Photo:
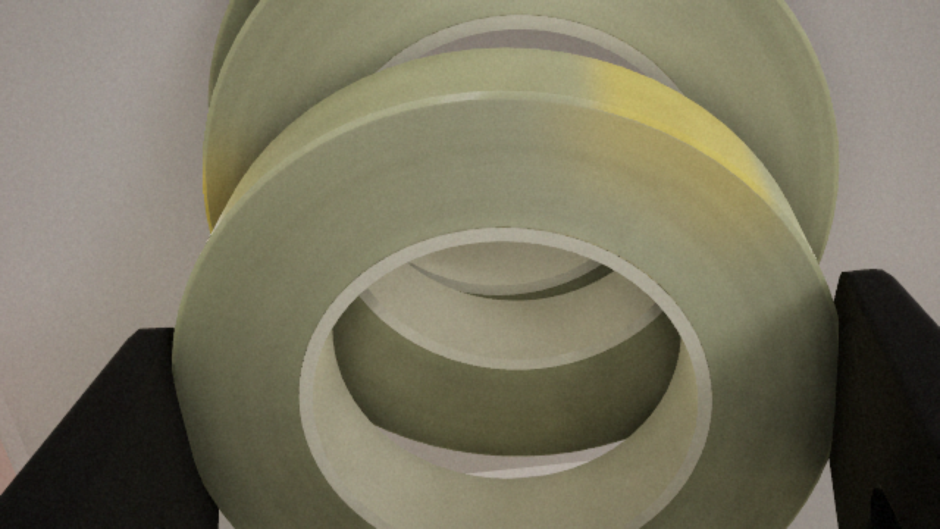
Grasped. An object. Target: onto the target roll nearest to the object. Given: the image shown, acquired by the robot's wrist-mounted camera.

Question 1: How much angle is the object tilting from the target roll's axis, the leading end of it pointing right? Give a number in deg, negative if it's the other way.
1
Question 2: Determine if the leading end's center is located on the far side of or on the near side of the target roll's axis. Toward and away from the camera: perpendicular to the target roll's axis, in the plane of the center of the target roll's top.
far side
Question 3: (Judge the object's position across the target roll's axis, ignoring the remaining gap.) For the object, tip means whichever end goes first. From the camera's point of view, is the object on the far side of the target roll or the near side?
The far side
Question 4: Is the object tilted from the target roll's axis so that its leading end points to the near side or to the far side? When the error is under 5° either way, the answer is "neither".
neither
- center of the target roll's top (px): [517, 207]
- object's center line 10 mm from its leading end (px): [504, 409]
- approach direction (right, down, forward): [0.03, -0.48, 0.88]
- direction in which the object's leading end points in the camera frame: [0.04, -0.47, 0.88]
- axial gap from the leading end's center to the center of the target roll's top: 2 mm
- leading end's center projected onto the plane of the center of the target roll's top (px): [505, 330]
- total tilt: 1°
